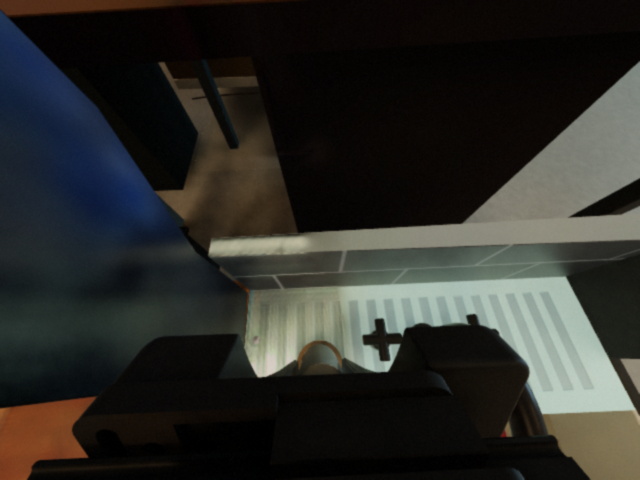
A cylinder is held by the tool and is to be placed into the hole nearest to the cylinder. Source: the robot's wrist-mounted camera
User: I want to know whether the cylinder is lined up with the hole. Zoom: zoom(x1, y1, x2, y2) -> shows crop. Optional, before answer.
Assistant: zoom(270, 310, 370, 410)
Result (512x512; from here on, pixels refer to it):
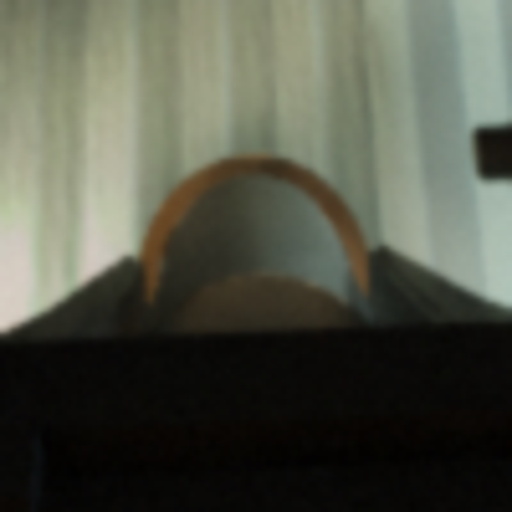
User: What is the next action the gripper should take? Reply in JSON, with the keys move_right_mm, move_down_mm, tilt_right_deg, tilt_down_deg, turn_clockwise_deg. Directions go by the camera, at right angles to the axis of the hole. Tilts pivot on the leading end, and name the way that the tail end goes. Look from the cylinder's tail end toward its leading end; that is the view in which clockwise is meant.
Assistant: {"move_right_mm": 0.0, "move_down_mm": 2.5, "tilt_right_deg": -1, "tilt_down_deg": -7, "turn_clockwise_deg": 0}
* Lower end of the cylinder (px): (253, 269)
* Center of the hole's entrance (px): (254, 285)
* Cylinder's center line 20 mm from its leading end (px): (255, 294)
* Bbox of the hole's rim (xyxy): [157, 178, 349, 397]
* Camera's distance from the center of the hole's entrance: 22.6 cm
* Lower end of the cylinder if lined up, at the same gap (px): (253, 286)
